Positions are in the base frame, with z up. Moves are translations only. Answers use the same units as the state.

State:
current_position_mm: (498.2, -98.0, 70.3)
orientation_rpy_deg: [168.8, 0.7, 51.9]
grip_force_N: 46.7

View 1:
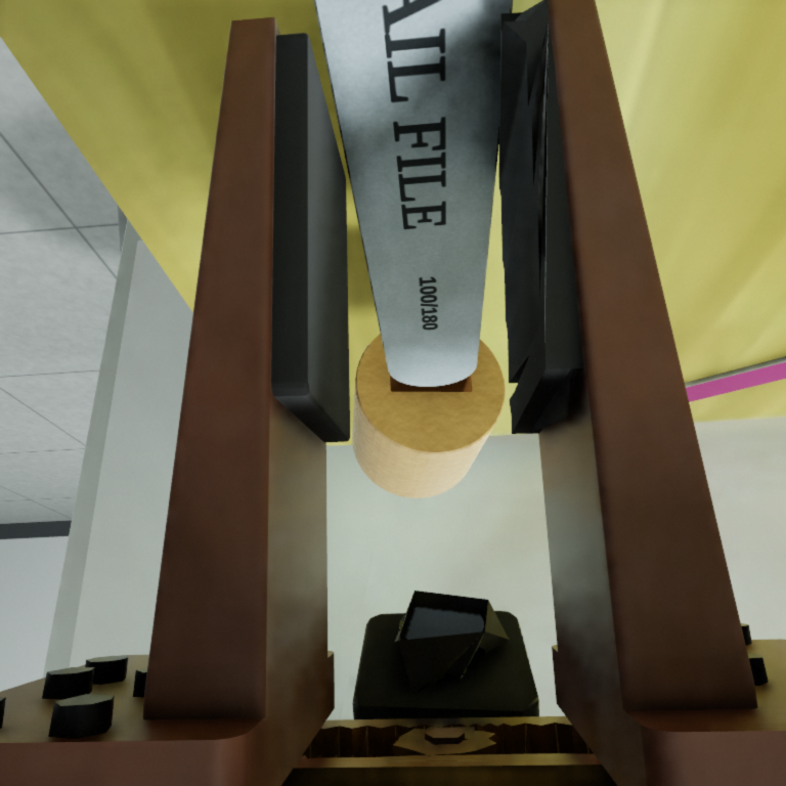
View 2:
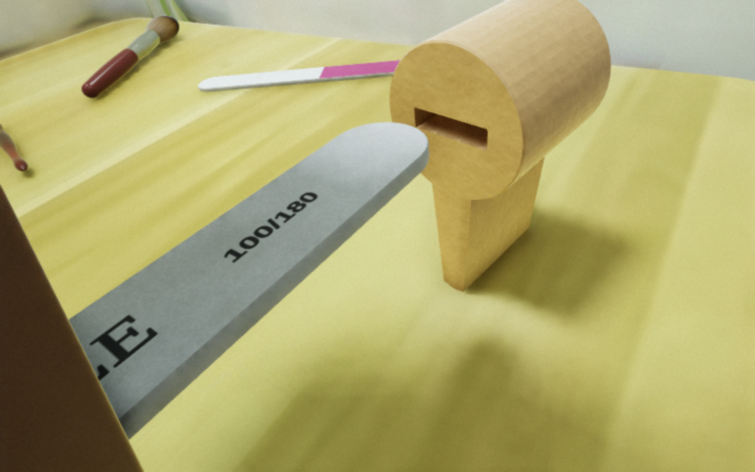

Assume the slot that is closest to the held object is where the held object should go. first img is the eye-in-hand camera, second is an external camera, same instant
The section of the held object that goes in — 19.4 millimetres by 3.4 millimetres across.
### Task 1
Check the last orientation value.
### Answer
[168.8, 0.7, 51.9]
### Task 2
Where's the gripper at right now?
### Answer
(498.2, -98.0, 70.3)
